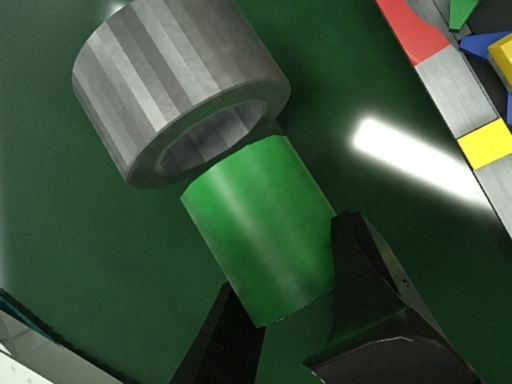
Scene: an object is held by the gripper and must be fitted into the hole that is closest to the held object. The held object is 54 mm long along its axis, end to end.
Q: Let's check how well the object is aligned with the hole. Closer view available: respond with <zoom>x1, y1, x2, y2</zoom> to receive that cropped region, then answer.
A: <zoom>30, 0, 340, 310</zoom>
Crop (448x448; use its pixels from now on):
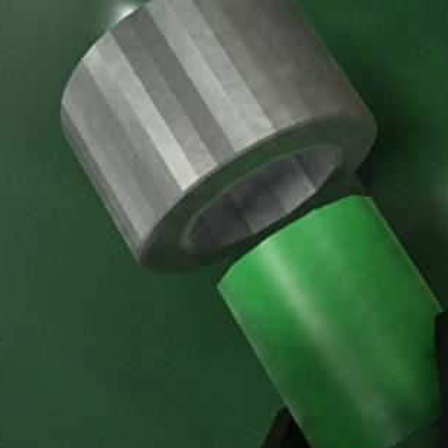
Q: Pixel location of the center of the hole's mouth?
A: [264, 202]
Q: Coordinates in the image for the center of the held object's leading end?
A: [294, 245]
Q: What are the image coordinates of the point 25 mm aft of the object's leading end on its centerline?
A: [343, 324]
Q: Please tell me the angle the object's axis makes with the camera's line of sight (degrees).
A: 78.0
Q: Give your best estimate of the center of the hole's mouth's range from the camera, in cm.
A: 16.3 cm
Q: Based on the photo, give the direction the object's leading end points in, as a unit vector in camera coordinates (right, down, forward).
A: [-0.52, -0.84, 0.13]
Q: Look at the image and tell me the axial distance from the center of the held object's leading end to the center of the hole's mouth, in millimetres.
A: 16.1
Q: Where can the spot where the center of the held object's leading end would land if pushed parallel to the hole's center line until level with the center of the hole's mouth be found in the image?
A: [264, 196]
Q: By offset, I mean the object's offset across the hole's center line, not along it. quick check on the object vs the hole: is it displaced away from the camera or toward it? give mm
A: toward the camera, 4.6 mm
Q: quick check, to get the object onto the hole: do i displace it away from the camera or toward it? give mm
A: away from the camera, 4.6 mm
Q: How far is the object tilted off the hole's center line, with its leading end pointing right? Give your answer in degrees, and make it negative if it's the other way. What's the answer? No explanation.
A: +0.3
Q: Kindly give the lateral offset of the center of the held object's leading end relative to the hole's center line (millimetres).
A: 4.7
